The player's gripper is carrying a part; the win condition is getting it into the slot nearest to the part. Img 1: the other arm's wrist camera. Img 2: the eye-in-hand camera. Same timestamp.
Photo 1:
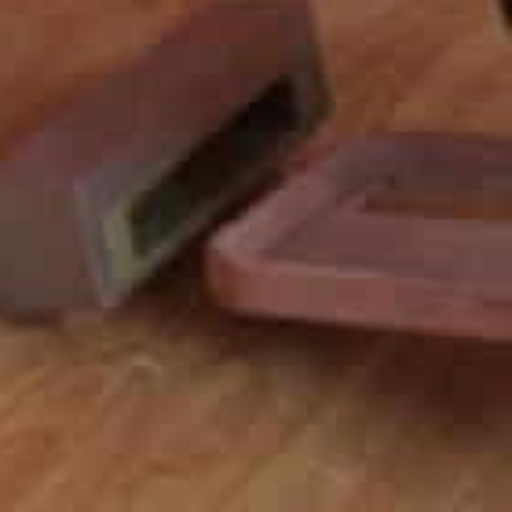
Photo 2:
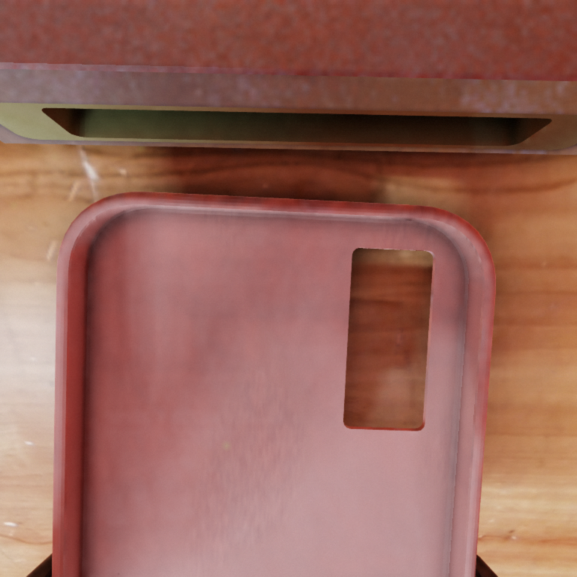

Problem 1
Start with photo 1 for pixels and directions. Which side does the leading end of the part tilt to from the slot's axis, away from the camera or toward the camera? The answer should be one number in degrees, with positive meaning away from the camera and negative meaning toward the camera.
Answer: 0

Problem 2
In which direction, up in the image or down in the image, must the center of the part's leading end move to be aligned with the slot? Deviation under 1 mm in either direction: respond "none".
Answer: Up

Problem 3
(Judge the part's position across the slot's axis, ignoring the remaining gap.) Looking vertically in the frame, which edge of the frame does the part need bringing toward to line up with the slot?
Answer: The top edge

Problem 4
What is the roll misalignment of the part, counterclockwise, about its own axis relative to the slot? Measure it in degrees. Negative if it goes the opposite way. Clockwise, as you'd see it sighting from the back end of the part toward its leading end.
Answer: -1

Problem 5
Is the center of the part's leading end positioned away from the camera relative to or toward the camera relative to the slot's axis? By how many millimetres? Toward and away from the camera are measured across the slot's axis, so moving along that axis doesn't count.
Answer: Away, 1 mm

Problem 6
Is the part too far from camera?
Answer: Yes

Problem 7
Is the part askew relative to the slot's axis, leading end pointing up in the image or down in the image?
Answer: Up

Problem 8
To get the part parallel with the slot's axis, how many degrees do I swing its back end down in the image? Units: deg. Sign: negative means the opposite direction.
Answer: -5
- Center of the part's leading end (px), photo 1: (271, 212)
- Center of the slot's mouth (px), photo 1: (215, 163)
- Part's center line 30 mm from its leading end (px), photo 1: (442, 226)
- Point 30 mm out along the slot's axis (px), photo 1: (381, 159)
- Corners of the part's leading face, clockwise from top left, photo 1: (196, 242), (337, 134), (342, 184), (202, 295)
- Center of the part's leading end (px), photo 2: (282, 201)
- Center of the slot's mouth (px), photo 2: (297, 128)
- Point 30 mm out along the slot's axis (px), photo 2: (293, 319)
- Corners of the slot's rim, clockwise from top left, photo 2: (37, 107), (556, 118), (515, 146), (74, 137)
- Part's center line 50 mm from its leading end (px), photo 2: (270, 474)
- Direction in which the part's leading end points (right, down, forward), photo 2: [0.05, -1.00, -0.06]
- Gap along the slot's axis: 9 mm
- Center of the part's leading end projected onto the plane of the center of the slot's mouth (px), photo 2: (283, 149)
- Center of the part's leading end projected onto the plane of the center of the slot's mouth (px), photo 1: (221, 213)
